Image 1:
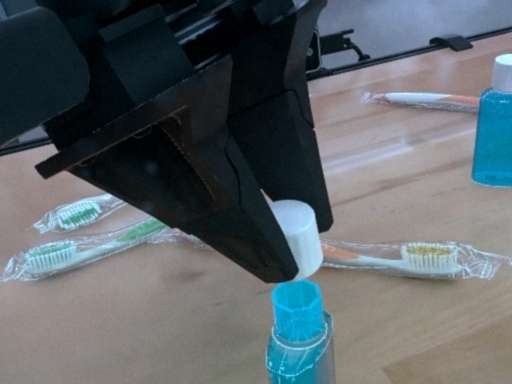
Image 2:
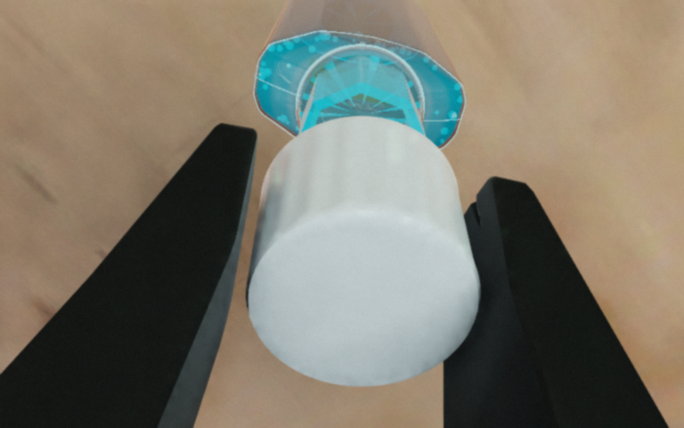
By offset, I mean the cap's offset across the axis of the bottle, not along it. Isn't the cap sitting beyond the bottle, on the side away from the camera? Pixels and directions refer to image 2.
Yes

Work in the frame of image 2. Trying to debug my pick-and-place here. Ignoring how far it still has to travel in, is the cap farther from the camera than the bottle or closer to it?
Farther

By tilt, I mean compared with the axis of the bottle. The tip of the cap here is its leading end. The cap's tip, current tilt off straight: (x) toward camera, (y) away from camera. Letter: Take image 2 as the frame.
x

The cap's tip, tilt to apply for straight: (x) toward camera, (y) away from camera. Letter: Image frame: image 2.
y

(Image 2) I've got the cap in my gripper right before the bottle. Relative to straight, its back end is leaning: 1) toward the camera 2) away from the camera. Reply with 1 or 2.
2
